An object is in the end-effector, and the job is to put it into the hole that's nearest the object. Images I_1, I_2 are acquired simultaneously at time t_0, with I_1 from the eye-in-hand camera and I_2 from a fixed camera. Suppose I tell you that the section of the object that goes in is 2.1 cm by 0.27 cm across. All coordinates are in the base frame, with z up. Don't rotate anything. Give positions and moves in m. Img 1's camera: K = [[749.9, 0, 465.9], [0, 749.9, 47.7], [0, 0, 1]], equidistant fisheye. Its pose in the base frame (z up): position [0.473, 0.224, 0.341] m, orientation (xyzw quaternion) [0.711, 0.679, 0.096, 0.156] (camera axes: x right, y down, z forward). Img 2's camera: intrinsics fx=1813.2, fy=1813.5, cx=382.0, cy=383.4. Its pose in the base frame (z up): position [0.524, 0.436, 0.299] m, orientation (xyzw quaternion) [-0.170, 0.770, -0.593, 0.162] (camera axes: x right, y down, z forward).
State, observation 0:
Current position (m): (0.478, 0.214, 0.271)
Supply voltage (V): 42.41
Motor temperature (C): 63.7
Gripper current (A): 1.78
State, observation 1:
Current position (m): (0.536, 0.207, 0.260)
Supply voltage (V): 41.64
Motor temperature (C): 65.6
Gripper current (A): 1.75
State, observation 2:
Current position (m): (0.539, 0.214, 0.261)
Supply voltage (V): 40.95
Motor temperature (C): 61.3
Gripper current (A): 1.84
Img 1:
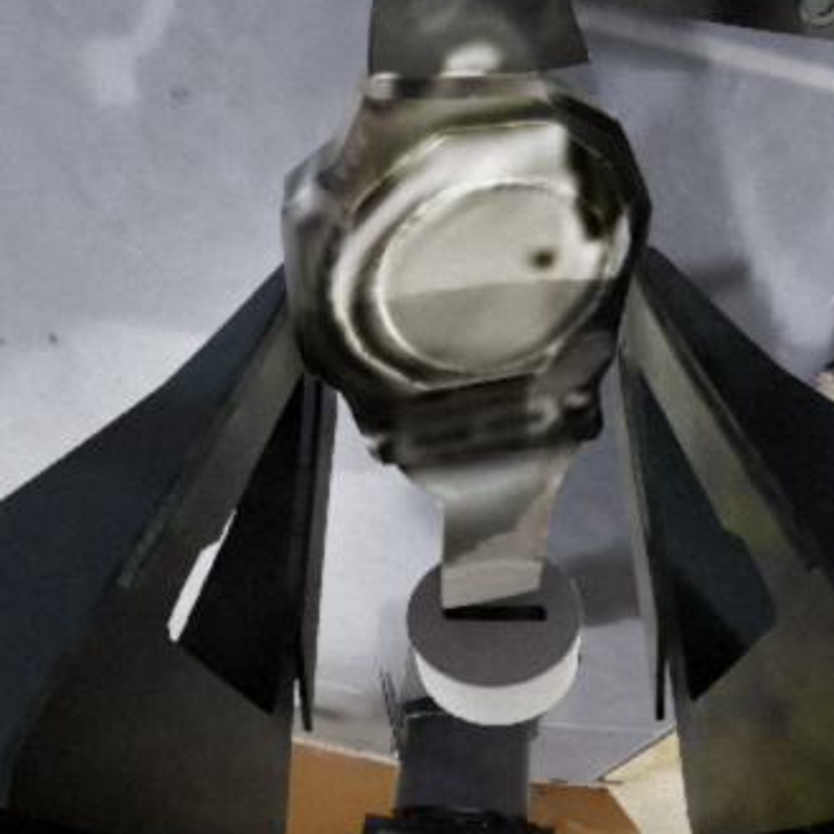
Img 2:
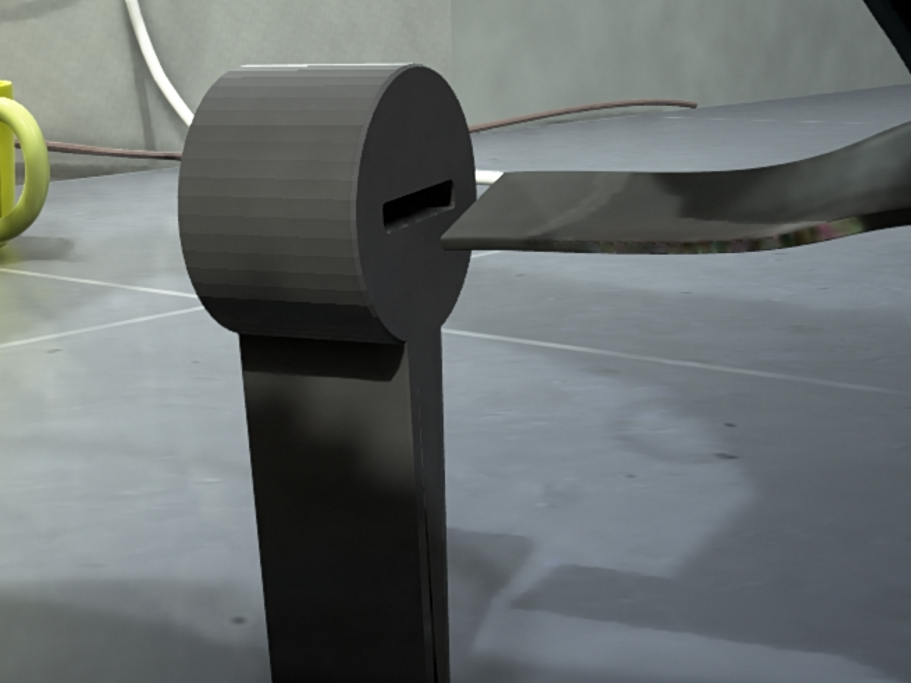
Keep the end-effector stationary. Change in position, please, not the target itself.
(0.000, 0.000, 0.000)
